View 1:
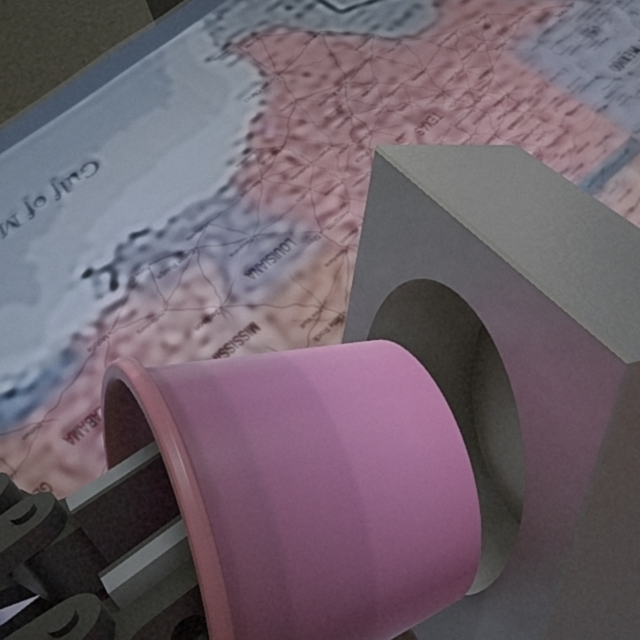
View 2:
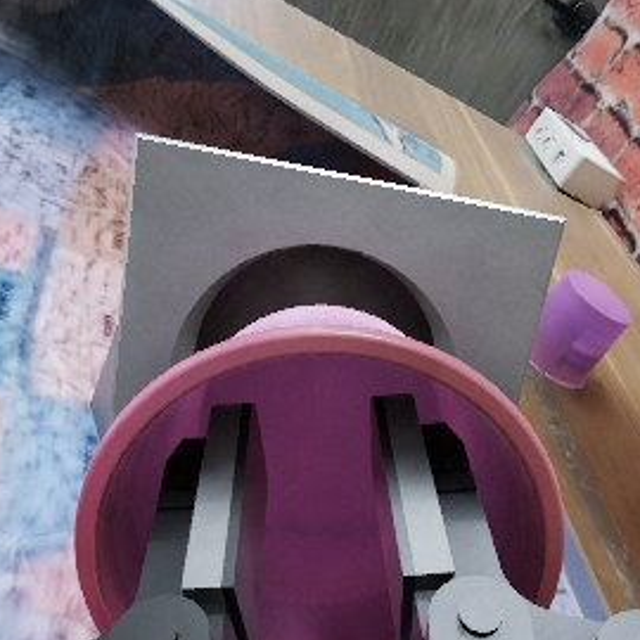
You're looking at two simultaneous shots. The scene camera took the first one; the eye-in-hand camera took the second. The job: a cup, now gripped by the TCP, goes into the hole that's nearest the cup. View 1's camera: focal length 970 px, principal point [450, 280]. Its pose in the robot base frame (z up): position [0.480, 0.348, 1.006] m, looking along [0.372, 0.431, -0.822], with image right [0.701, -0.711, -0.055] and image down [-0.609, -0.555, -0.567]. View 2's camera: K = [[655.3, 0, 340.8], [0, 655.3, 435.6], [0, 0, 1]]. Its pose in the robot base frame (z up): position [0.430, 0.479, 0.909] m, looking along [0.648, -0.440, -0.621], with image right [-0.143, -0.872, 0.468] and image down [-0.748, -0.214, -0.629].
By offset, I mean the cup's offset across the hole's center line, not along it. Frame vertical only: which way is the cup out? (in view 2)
Toward the bottom
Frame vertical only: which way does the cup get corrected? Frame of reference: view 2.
Toward the top
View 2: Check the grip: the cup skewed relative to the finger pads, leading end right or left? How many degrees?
0 degrees
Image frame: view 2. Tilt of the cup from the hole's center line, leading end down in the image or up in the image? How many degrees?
up, 7 degrees
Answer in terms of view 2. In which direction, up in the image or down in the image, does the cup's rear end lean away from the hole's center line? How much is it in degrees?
down, 7 degrees
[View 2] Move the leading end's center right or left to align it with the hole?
left
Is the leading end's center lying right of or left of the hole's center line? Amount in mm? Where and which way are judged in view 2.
right, 1.1 mm
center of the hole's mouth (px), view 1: [431, 434]
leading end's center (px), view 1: [409, 469]
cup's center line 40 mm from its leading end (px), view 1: [223, 530]
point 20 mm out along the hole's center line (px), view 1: [345, 450]
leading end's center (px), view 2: [320, 430]
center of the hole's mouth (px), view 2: [315, 396]
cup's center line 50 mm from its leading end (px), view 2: [322, 558]
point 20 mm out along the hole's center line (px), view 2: [314, 418]
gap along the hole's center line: 5.3 mm
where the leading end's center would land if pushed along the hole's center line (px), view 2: [320, 424]
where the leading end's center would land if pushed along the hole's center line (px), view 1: [430, 465]
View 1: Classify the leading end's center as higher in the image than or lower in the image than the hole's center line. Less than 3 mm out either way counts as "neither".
lower
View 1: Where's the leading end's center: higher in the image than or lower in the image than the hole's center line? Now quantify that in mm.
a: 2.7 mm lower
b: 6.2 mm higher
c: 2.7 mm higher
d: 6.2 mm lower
d
